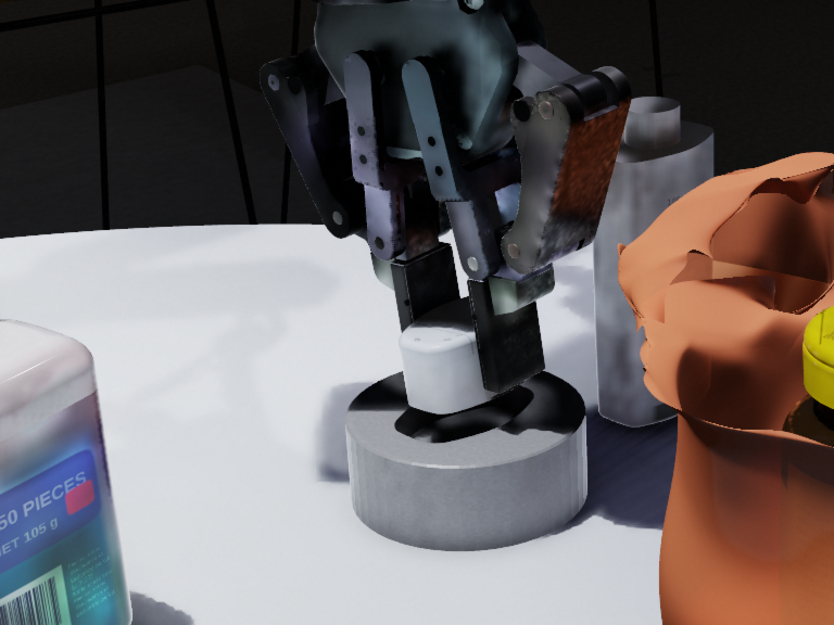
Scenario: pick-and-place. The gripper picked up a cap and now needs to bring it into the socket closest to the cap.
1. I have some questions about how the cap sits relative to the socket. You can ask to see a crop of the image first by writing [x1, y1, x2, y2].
[340, 250, 600, 510]
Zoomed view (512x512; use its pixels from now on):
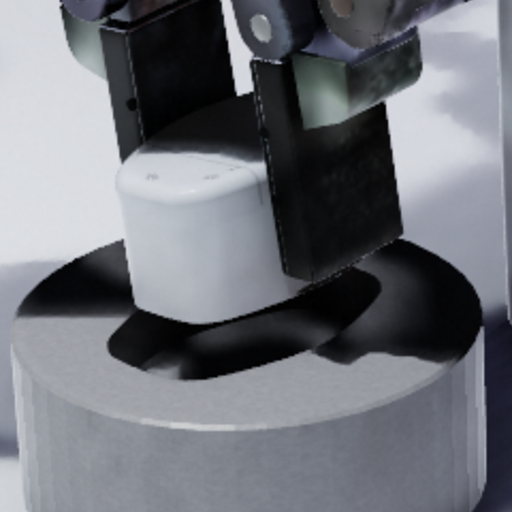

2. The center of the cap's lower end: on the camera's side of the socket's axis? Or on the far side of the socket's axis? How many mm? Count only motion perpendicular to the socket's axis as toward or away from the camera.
0.7 mm to the far side

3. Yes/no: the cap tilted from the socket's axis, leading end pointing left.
No

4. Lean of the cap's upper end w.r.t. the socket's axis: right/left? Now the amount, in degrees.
5° left

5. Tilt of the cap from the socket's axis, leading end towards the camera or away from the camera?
Towards

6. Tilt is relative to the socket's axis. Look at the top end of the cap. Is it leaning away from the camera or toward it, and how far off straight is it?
Away from the camera, 2 degrees
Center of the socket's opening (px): (245, 315)
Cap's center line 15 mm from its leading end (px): (251, 175)
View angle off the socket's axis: 64°
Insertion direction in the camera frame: [0.06, 0.92, 0.40]
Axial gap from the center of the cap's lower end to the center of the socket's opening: 9.3 mm
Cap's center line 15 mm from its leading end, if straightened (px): (259, 175)
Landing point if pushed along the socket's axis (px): (266, 312)
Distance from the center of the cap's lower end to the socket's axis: 3.5 mm
